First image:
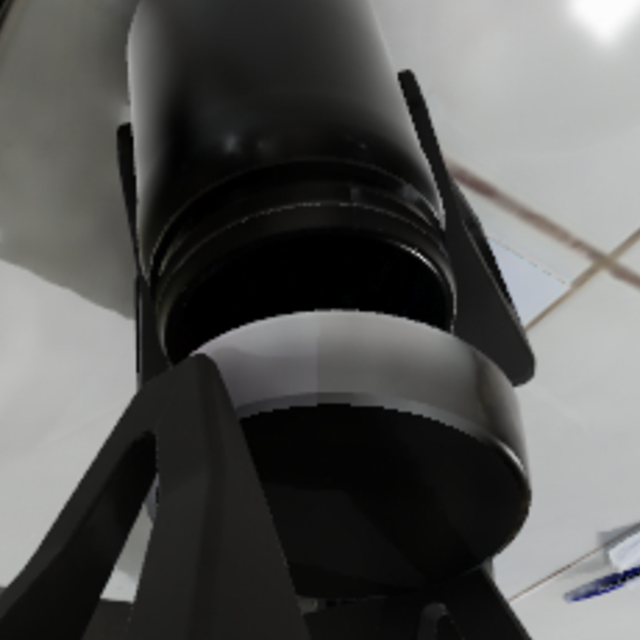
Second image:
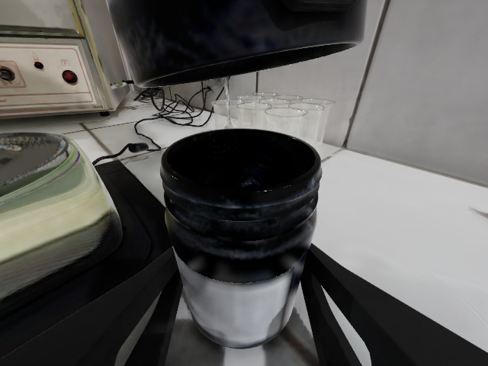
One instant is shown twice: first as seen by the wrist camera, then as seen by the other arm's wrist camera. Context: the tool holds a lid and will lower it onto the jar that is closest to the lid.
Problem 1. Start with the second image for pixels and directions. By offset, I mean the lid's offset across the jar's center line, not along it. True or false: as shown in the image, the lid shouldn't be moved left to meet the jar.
False

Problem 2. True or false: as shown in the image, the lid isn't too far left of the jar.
True

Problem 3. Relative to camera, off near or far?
Far

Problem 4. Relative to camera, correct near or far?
Near

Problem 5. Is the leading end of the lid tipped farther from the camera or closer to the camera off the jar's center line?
closer

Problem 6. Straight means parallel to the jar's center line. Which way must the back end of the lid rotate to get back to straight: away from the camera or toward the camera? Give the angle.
Toward the camera, 5°

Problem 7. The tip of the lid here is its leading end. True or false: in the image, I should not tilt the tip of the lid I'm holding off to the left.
False

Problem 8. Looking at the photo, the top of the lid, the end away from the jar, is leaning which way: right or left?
left
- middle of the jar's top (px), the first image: (313, 338)
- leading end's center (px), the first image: (339, 438)
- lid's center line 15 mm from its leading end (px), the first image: (338, 509)
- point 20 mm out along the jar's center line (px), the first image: (330, 420)
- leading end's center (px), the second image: (244, 69)
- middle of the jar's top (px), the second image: (241, 149)
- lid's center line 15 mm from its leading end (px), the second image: (236, 9)
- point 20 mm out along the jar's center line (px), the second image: (241, 91)
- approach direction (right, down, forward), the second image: [-0.01, 0.85, 0.53]
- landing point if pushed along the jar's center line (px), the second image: (244, 146)
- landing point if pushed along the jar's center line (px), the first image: (316, 329)
